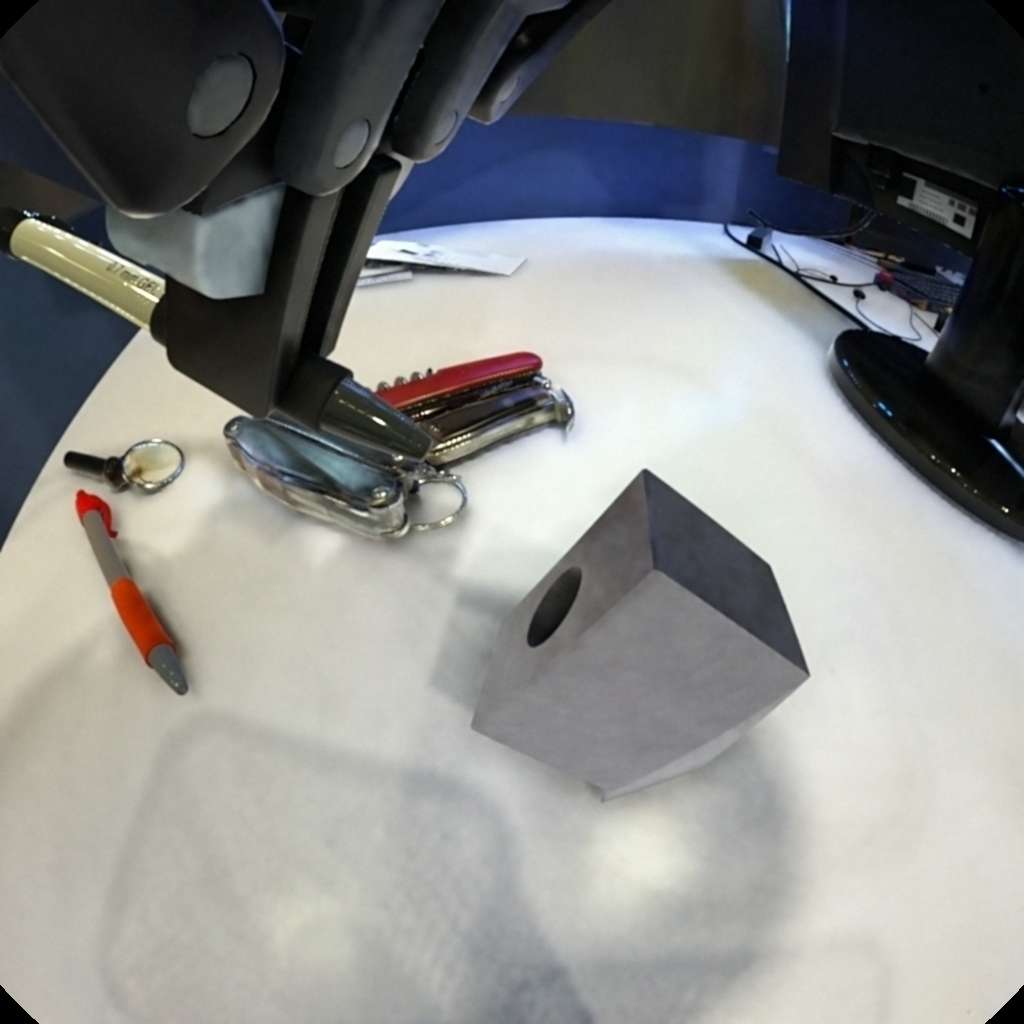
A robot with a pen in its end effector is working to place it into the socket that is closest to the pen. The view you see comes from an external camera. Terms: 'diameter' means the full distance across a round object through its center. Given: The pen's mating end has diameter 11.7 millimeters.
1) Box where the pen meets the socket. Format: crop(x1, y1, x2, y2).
crop(60, 210, 660, 810)
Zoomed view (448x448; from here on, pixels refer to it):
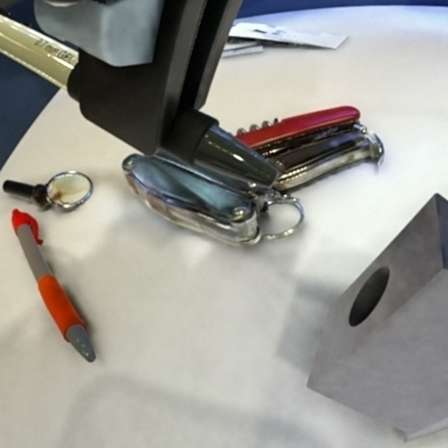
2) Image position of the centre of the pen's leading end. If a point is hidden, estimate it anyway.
(274,180)
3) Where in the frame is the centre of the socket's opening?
(368,296)
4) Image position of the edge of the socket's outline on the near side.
(377,304)
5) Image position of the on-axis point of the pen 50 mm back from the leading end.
(96,85)
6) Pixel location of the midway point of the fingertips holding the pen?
(145,111)
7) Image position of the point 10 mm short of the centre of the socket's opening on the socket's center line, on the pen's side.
(332,274)
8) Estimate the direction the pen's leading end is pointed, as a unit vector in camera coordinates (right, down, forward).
[0.87, 0.47, 0.15]
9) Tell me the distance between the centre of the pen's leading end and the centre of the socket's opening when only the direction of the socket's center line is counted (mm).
32.1 mm
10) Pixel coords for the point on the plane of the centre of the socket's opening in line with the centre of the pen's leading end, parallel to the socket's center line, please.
(398,260)
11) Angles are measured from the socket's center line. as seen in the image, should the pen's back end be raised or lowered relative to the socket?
it should be raised.
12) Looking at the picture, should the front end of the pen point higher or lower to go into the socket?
lower
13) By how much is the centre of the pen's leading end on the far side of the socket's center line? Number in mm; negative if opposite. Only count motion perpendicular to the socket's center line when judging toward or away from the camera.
-4.3
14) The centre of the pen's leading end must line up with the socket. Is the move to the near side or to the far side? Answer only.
far side
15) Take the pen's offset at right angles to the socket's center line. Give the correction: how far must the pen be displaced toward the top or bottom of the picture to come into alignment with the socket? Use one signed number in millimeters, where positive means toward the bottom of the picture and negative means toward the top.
+10.5 mm
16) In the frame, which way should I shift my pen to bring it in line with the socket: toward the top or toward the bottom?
bottom
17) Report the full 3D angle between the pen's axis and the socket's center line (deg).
4°
